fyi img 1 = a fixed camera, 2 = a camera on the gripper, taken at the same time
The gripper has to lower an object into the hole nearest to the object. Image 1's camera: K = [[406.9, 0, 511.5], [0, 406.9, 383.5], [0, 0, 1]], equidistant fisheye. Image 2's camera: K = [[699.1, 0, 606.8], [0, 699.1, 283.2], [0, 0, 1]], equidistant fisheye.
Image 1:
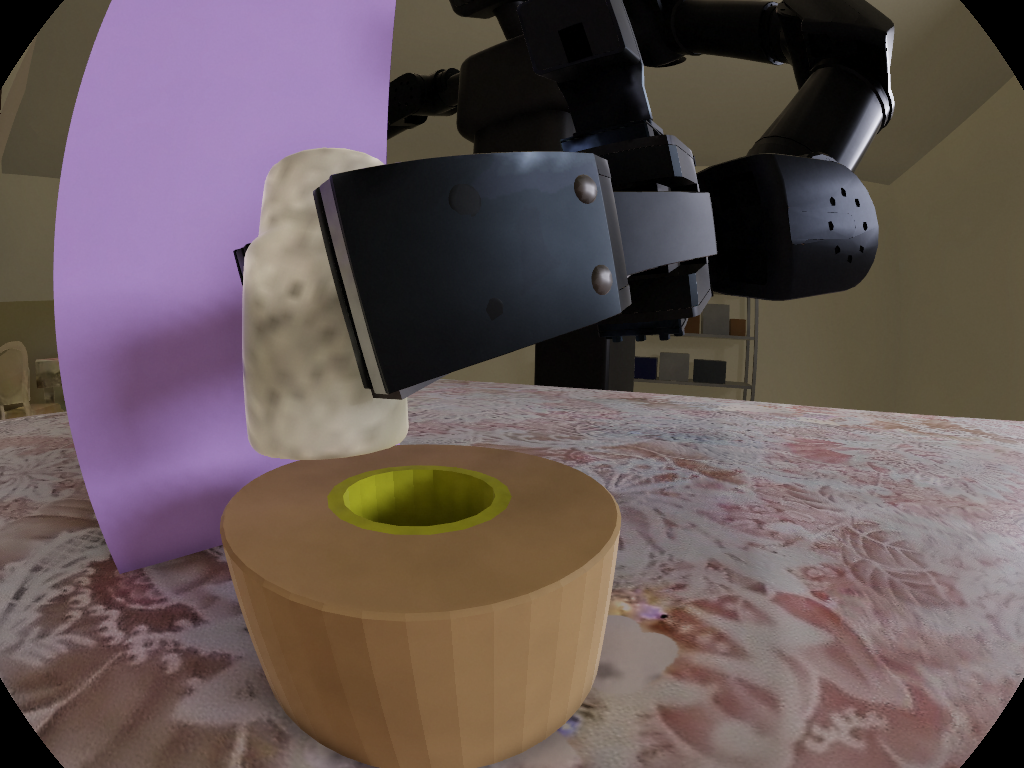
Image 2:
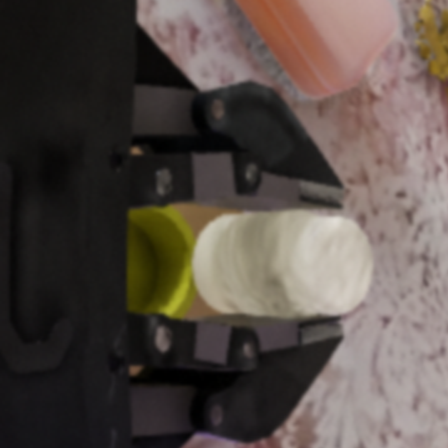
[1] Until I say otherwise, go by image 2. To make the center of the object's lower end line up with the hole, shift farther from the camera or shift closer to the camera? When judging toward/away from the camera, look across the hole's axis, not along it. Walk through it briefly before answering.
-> Image 2: leading end at (229, 264), hole at (146, 265)
Image 1: leading end at (329, 443), hole at (418, 493)
Let g be the gap along the axis, d the offset away from image 2's camera, and s the offset downward in image 2
s ≈ 2.1 mm
In image 2 it looks 22.6 mm out along the axis: 0.49 g + 0.87 d - 0.01 s = 22.6
In image 1 it looks 7.8 mm out along the axis: 0.93 g - 0.27 d + 0.25 s = 7.8
Solving: g = 13.2 mm, d = 18.6 mm
Final answer: closer
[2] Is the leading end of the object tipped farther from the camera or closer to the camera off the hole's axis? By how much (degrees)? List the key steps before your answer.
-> If it were straight, the object would be seen about 36° from end-on
It's seen about 36° from end-on
Its back end leans 36 - 36 = 0°
Final answer: 0°
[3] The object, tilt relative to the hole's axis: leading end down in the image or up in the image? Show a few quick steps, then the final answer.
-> Leading end at (229, 264)
30 mm back along its center line: (302, 265)
If it were straight, that would be at (303, 256)
The difference has a component of 8.5 px down in the image
At about 4.29 px/mm, that's 8.5 / 4.29 = 2.0 mm
Its back end leans asin(2.0 / 30) = 4° that way, so its leading end points up in the image
Final answer: up
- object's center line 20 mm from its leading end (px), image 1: (323, 315)
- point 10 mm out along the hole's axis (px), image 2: (164, 263)
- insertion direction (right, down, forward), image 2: [-0.92, 0.04, 0.39]
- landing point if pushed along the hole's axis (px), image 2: (202, 267)
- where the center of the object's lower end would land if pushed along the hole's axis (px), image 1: (336, 519)
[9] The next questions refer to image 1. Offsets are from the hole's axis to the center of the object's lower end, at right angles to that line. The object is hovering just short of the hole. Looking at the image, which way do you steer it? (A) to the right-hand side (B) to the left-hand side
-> A
